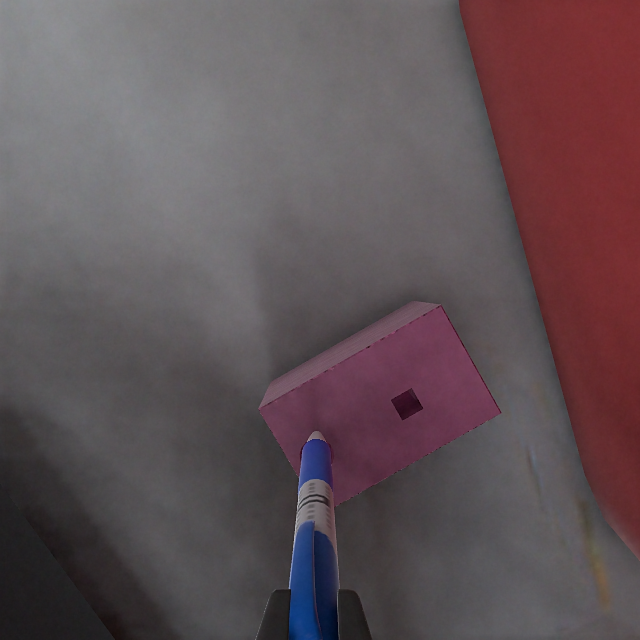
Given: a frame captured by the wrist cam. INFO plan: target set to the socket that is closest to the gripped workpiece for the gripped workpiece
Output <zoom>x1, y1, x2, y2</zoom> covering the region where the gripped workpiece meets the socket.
<zoom>240, 360, 380, 500</zoom>
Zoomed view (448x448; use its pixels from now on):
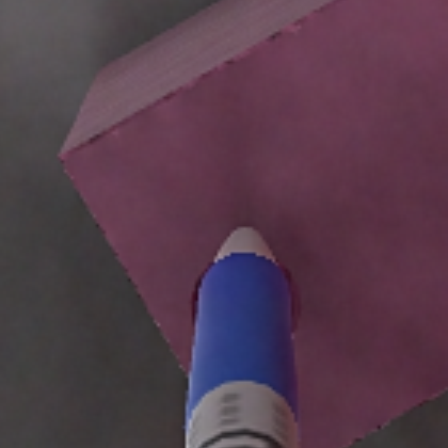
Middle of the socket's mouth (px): (246,305)
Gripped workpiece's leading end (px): (245,243)
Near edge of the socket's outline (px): (245,250)
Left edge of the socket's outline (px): (190,306)
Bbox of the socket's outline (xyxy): [190, 250, 301, 360]
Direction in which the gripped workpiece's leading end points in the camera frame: [0.00, -0.06, 1.00]
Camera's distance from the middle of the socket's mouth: 22.1 cm
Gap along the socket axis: 3.0 mm
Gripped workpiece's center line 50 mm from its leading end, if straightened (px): (246,390)
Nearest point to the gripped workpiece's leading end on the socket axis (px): (246,313)
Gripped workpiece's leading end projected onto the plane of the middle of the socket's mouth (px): (245,237)
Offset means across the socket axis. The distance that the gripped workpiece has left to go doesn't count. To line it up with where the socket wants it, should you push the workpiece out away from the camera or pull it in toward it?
Push out
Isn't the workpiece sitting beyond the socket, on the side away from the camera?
No
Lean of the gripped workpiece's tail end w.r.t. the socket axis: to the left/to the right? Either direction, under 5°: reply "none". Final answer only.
none
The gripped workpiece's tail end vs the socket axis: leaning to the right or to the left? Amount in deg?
0°
